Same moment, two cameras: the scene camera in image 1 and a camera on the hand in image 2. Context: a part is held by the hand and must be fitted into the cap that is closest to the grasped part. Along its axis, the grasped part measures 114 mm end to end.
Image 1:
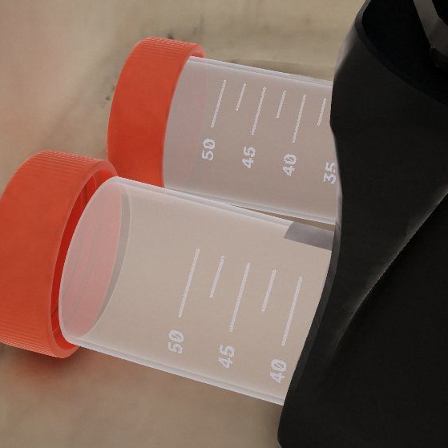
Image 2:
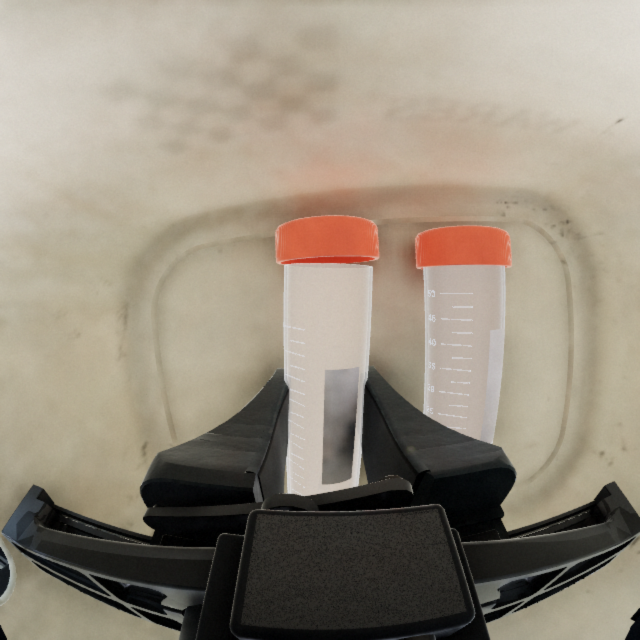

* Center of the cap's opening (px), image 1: (88, 259)
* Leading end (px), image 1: (97, 259)
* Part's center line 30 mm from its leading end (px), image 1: (263, 305)
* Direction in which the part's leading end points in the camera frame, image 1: [-0.94, -0.24, 0.23]
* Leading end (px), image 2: (328, 266)
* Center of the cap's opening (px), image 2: (327, 260)
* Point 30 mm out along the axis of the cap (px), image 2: (331, 348)
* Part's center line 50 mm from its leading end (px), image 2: (325, 406)
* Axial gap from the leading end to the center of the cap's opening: 2 mm
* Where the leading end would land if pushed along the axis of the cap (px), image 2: (328, 260)
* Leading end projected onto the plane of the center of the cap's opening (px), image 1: (88, 257)

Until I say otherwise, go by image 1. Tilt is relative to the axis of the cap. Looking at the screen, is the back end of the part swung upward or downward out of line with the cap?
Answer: downward

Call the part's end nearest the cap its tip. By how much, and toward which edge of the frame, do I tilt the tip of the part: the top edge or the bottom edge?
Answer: 3° toward the bottom edge

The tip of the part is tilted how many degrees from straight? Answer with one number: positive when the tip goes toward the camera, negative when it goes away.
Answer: -3°

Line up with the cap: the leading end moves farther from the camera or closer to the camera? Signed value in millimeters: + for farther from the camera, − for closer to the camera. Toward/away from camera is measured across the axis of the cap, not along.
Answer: 0
